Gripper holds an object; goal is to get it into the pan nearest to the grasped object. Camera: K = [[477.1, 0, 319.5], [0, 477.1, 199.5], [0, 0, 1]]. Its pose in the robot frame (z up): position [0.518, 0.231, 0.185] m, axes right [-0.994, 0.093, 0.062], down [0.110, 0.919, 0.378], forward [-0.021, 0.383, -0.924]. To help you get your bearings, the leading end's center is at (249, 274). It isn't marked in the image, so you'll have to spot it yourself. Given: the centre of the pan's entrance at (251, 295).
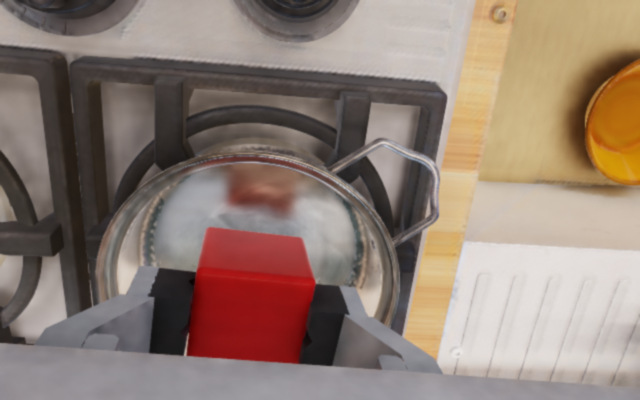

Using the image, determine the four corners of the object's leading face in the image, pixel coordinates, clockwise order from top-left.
(205, 224), (304, 236), (288, 319), (195, 311)
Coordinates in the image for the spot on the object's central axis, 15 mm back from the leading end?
(249, 299)
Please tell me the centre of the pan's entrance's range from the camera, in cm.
16.1 cm
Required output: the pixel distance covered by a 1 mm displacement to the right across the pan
3.1
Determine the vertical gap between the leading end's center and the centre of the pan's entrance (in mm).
5 mm
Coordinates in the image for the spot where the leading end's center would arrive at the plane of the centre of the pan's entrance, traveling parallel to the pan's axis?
(250, 266)
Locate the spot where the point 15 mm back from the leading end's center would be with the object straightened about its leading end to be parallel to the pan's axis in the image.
(245, 302)
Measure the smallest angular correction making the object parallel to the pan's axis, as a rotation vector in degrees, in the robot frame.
[-3, 5, 0]
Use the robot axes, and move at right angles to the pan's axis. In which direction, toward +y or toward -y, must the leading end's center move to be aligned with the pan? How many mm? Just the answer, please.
+y, 11 mm
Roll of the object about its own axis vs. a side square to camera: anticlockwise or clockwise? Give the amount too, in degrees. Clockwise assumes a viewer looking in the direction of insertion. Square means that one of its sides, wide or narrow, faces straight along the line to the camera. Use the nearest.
Clockwise, 9 degrees
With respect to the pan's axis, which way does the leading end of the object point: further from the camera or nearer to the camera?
Further
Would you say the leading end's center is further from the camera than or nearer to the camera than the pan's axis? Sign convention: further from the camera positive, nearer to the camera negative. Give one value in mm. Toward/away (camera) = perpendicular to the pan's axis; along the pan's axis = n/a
-11
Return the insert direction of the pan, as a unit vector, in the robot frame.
[0.00, 0.00, -1.00]
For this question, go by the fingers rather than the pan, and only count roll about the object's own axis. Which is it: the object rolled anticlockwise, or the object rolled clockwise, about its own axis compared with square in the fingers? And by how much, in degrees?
0 degrees
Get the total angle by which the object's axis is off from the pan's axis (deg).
6 degrees
